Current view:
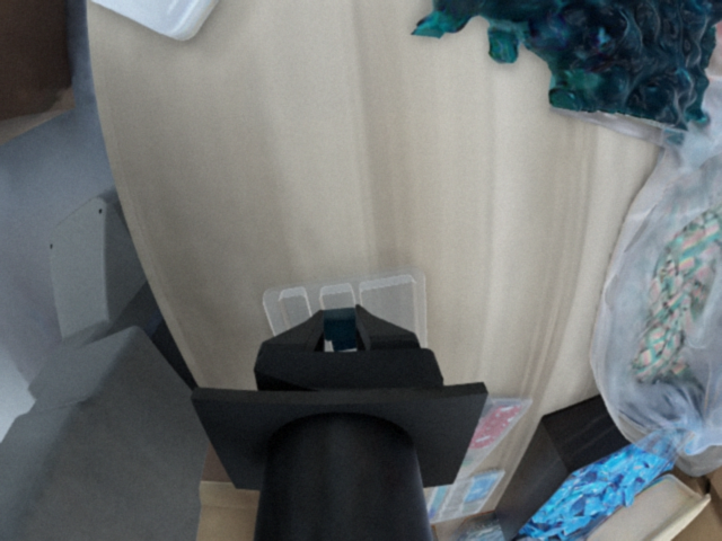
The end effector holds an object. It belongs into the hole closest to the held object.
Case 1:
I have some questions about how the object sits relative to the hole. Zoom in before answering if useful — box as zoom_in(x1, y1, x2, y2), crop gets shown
zoom_in(270, 250, 390, 370)
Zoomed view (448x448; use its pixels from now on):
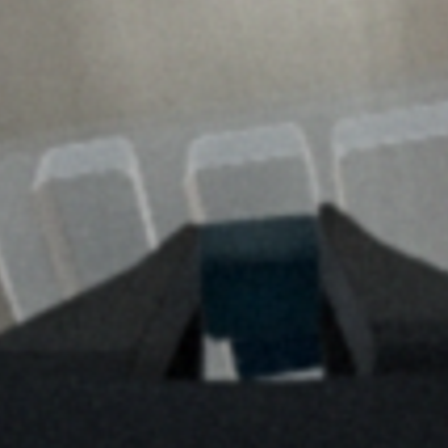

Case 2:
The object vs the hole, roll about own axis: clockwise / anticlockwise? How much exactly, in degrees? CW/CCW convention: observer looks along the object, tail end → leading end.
Clockwise, 6°

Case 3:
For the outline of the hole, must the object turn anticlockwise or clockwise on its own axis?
Anticlockwise

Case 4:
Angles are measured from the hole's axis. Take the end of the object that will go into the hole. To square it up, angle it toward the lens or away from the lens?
Away from the lens

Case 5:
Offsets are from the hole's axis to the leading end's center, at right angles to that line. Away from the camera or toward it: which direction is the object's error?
Away from the camera.

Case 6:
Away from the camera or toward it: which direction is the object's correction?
Toward the camera.

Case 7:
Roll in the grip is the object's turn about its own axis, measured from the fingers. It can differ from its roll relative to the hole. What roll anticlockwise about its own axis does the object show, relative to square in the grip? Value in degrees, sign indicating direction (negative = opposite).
2

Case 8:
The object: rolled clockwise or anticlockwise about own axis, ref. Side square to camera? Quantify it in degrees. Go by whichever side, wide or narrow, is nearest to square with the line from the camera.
Clockwise, 1°
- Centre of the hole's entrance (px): (257, 218)
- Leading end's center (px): (258, 257)
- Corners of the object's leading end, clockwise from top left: (193, 217), (317, 206), (320, 293), (203, 304)
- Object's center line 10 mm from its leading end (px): (263, 300)
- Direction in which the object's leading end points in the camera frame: [-0.12, -0.59, 0.80]
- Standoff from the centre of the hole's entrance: 8 mm
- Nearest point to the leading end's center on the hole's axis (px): (259, 245)
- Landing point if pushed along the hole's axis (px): (256, 230)
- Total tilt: 9°
